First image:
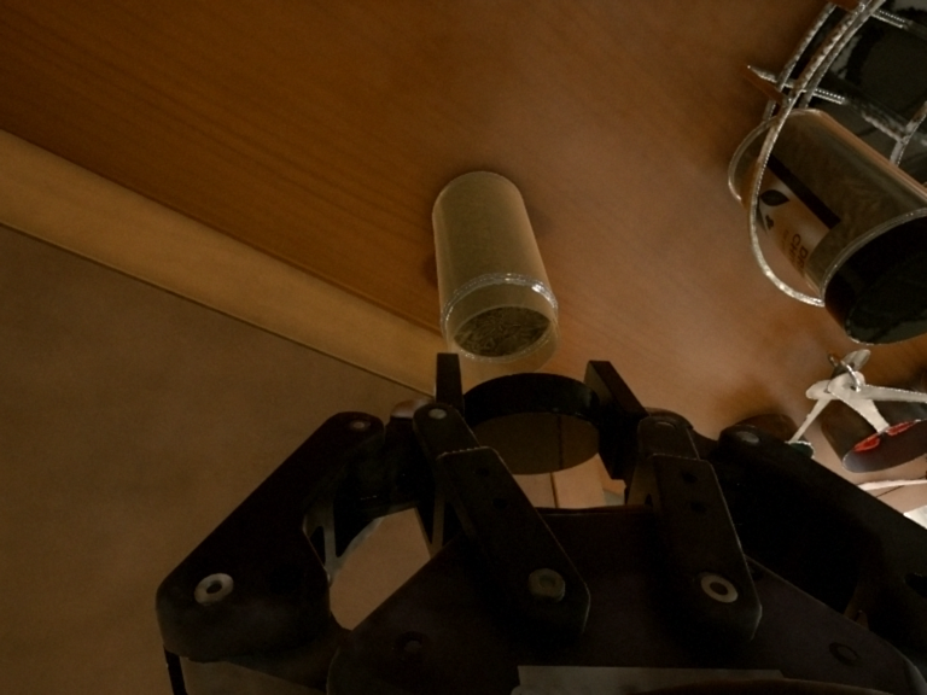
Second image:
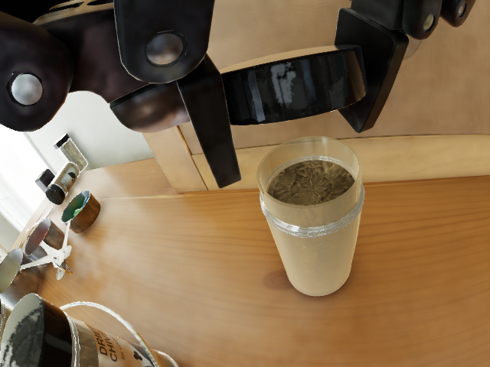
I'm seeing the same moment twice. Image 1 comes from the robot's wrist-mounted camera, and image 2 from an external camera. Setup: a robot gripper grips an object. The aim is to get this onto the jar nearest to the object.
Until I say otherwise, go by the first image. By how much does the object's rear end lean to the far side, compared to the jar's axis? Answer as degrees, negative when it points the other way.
6.9
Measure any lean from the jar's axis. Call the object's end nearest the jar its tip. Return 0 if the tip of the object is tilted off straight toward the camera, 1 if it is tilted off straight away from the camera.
0
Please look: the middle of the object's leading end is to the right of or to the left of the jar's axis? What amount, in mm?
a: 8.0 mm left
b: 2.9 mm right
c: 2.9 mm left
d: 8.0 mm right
b
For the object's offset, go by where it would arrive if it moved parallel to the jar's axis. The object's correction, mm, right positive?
-2.9 mm
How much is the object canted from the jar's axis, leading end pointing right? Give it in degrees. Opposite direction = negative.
6.5
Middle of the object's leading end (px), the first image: [526, 411]
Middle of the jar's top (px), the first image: [504, 346]
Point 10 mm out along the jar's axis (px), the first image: [508, 367]
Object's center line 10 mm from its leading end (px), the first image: [529, 440]
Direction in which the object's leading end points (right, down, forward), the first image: [0.00, -0.81, 0.59]
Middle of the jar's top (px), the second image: [308, 165]
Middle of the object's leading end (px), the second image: [288, 96]
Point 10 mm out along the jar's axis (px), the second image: [304, 144]
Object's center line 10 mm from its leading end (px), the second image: [281, 63]
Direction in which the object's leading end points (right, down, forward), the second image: [0.27, 0.81, 0.52]
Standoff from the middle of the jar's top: 29.3 mm
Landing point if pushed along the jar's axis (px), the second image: [303, 170]
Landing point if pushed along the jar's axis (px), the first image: [512, 344]
